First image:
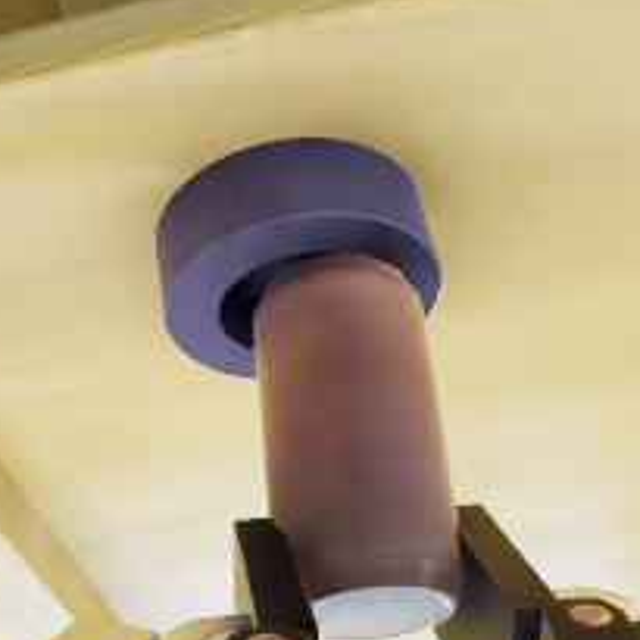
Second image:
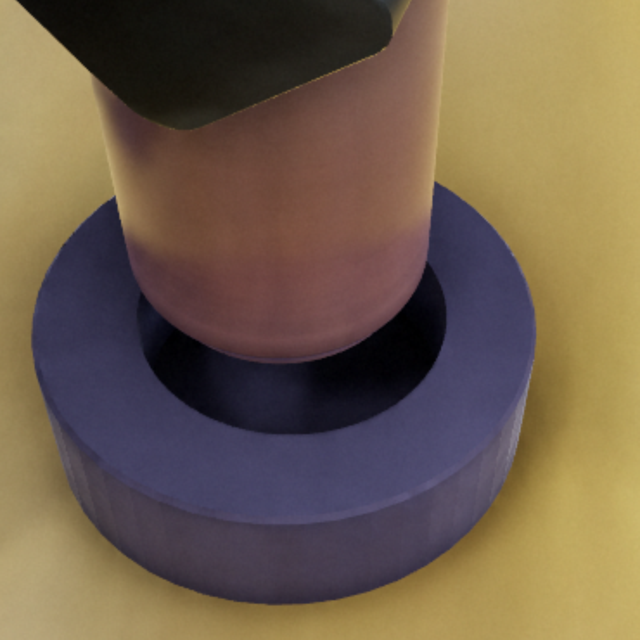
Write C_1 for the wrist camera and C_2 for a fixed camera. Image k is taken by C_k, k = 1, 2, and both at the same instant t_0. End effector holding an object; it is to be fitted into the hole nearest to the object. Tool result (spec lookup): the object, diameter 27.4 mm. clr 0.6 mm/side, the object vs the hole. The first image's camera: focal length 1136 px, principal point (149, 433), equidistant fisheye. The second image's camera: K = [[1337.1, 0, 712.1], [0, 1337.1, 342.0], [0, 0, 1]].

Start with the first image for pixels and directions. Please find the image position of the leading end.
(335, 298)

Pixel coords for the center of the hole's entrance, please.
(304, 306)

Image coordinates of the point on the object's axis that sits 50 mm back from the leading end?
(370, 588)

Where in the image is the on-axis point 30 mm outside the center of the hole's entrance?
(335, 467)

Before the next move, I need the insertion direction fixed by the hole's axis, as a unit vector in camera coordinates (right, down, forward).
[-0.09, -0.87, 0.49]

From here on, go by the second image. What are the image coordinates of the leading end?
(283, 262)

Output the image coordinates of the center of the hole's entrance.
(296, 311)

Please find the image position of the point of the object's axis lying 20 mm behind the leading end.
(275, 123)

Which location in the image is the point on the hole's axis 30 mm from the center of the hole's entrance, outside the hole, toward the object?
(289, 76)

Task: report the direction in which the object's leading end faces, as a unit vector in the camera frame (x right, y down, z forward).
[-0.22, 0.55, 0.80]

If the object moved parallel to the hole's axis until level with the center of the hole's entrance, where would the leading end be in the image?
(284, 268)

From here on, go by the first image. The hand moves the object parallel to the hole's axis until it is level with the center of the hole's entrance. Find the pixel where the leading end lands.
(333, 293)

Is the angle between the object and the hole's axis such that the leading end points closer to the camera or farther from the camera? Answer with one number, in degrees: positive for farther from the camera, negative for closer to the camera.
0

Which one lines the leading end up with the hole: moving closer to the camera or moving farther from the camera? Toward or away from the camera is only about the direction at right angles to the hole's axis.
farther

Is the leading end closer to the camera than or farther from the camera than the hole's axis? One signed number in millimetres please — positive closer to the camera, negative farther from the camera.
1.9

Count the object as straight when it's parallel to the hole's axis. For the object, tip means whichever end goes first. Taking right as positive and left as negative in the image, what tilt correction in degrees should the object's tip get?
-4°

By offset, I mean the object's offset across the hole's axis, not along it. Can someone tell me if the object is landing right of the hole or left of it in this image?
It's landing right of it.

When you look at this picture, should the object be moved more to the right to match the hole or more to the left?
left

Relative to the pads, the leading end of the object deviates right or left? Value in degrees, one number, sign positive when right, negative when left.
2

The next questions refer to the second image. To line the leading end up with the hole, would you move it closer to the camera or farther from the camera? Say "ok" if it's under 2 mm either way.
closer

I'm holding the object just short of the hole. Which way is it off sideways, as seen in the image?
Left.

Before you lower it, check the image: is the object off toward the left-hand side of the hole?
Yes
